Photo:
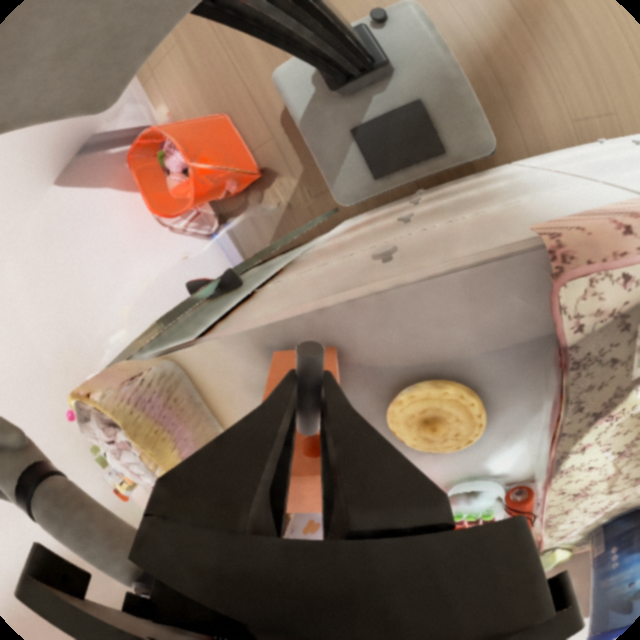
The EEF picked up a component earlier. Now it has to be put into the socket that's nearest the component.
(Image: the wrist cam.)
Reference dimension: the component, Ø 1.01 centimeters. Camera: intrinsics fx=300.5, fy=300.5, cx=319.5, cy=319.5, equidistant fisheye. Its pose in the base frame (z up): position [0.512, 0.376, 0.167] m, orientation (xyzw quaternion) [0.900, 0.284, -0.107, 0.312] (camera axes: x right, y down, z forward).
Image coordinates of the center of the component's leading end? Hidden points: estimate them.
(308, 429)

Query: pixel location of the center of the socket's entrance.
(315, 445)

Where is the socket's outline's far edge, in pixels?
(312, 434)

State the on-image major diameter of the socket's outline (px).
30 px

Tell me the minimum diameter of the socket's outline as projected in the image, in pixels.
23 px

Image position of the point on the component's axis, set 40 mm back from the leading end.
(310, 358)

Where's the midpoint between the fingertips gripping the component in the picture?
(310, 381)

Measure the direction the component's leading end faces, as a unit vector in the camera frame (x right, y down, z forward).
[-0.04, 0.86, 0.52]

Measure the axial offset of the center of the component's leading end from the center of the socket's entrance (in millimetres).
24 mm

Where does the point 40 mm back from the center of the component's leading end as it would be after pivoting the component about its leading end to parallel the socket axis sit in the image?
(292, 357)

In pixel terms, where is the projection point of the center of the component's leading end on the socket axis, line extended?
(308, 414)

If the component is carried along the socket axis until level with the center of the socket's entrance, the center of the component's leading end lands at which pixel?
(315, 459)

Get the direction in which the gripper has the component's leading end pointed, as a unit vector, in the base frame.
[0.45, -0.89, 0.04]

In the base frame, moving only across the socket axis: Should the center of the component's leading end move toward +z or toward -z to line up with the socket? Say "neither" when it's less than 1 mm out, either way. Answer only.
-z

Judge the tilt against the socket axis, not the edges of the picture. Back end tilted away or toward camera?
toward

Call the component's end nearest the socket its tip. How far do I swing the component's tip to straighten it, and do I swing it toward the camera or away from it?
3°, toward the camera

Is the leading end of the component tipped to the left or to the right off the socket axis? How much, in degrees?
Left, 9°

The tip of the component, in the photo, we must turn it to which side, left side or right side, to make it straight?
right

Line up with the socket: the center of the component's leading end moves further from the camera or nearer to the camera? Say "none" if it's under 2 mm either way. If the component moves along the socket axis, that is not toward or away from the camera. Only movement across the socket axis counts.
Further

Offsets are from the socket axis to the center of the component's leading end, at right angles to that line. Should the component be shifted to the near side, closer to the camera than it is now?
No

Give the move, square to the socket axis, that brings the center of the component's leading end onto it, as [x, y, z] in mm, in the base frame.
[-2.7, -2.0, -7.8]

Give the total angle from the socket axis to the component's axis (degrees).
9°
